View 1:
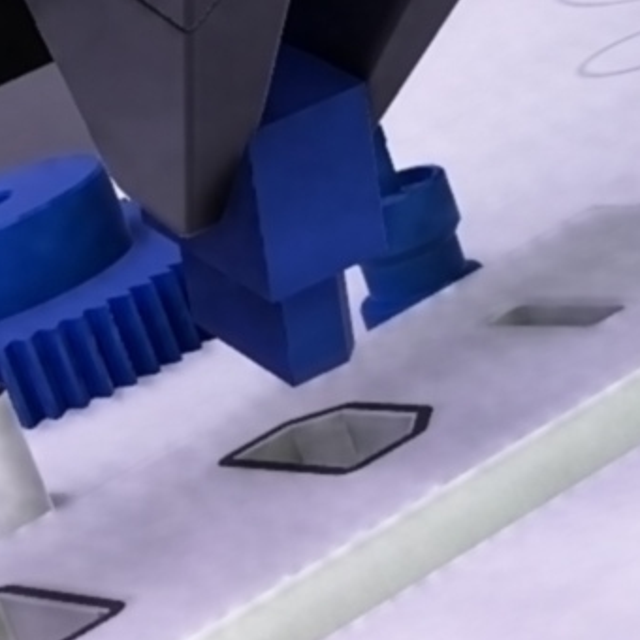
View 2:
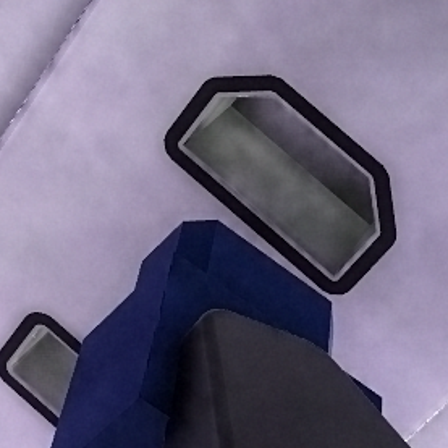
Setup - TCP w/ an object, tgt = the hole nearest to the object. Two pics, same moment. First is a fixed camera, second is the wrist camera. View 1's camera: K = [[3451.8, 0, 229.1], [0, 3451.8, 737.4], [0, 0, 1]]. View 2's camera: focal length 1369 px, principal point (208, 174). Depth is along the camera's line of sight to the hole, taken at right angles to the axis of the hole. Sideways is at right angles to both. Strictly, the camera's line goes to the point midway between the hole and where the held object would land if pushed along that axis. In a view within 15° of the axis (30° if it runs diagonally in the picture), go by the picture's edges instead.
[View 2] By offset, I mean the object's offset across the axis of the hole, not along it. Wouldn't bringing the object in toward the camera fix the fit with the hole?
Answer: Yes

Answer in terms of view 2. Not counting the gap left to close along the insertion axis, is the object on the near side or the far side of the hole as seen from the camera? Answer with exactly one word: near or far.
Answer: far

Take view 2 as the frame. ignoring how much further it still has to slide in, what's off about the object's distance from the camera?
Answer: it's too far

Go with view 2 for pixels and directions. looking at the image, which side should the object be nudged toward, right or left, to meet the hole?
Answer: left

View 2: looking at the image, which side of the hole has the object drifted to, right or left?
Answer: right

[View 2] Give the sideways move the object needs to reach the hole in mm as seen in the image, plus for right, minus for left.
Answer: -3.8 mm

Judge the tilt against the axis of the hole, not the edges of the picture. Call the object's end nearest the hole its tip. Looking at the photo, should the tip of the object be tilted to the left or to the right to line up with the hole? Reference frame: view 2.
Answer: To the right.
